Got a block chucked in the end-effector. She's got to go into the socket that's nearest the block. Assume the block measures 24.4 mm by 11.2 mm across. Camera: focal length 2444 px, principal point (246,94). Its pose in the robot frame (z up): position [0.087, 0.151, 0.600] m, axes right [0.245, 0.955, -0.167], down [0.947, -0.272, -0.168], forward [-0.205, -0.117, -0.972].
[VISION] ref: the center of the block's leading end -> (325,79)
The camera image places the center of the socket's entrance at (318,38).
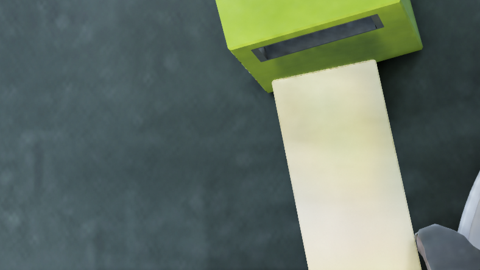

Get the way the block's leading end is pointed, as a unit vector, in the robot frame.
[-0.97, 0.03, -0.23]
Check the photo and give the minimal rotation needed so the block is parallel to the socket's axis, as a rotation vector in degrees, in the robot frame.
[0, 13, 2]
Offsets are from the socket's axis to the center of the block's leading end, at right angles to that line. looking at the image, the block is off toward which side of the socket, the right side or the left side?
the left side
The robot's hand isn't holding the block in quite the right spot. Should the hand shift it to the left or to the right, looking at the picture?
It should shift it to the right.
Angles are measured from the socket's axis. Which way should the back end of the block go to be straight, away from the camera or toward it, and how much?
Away from the camera, 13 degrees.
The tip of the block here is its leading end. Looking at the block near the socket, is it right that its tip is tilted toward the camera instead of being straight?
No
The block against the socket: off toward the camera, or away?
toward the camera
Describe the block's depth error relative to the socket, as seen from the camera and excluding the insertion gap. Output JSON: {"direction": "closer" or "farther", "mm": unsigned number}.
{"direction": "closer", "mm": 3.4}
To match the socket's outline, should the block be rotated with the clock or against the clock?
against
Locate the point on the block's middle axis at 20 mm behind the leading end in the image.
(341,157)
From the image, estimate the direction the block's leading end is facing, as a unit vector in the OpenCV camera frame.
[-0.17, -0.89, 0.42]
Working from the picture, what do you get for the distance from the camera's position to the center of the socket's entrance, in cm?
57.1 cm
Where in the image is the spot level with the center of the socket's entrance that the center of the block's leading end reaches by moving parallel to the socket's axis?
(313,36)
